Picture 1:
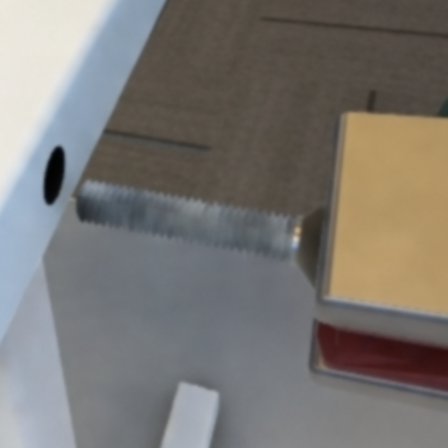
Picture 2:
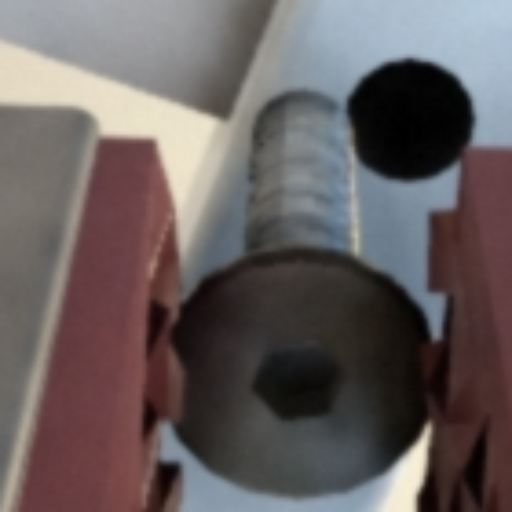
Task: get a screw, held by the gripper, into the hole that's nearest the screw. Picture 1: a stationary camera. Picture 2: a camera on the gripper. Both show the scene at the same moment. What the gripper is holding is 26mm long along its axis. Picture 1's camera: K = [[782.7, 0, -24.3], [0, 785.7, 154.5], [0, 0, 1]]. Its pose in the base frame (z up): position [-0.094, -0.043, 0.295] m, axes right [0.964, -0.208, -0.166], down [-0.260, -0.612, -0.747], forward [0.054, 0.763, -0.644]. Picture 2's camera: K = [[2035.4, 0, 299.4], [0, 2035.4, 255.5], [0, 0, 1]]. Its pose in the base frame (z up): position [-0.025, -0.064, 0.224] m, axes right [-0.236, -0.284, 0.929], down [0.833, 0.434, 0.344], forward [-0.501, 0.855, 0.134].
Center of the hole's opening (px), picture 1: (54, 175)
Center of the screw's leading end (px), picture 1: (81, 200)
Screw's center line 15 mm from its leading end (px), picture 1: (221, 226)
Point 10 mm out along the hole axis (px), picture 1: (148, 191)
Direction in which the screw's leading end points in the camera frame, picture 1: [-0.89, -0.15, 0.42]
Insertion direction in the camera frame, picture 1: [-0.90, -0.15, 0.41]
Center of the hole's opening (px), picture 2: (409, 121)
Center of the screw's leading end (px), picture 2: (302, 132)
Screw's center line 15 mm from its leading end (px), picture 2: (300, 259)
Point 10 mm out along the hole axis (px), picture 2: (414, 200)
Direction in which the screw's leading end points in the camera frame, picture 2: [0.01, -0.41, 0.91]
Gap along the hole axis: 1.9 mm
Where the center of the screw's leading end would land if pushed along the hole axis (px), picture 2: (303, 117)
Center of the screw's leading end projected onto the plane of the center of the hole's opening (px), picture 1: (64, 196)
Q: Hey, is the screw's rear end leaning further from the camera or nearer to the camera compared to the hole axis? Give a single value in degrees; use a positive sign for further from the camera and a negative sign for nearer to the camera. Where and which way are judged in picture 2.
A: 0
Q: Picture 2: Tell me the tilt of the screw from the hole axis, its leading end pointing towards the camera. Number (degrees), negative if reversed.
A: 0
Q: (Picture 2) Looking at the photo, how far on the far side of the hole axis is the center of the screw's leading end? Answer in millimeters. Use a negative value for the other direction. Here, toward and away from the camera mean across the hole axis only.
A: -0.2
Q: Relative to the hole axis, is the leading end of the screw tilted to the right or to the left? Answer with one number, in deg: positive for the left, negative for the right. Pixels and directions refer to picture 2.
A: +1
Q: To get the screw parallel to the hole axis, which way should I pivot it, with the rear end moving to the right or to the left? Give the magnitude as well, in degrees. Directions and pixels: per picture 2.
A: Left, 1°
